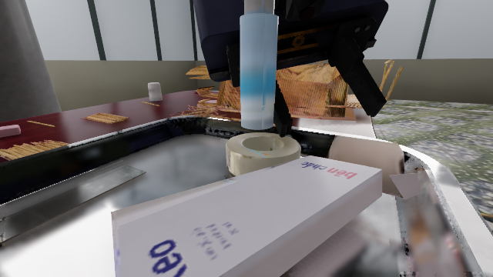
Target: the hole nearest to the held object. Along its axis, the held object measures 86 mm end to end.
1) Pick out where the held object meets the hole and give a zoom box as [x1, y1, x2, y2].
[160, 0, 370, 210]
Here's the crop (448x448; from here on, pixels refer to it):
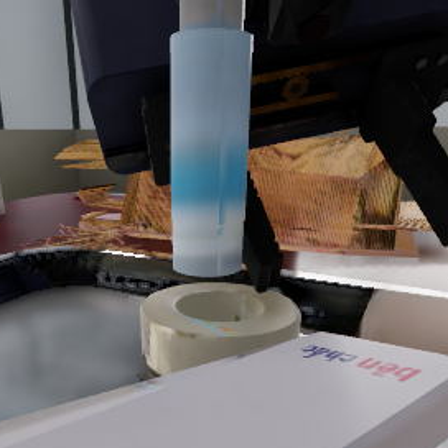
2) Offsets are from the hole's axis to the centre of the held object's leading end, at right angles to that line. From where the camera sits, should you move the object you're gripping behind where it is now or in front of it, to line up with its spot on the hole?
In front
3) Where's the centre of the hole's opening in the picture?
(219, 305)
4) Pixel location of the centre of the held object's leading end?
(207, 266)
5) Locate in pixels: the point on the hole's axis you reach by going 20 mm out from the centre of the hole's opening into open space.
(221, 242)
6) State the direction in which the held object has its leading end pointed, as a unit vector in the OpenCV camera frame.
[0.00, 0.94, 0.33]
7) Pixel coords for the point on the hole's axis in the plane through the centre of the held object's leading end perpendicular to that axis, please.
(220, 269)
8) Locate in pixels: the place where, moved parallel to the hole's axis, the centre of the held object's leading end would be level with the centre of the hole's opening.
(206, 301)
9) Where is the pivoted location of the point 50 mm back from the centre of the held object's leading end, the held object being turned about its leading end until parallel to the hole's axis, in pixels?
(209, 90)
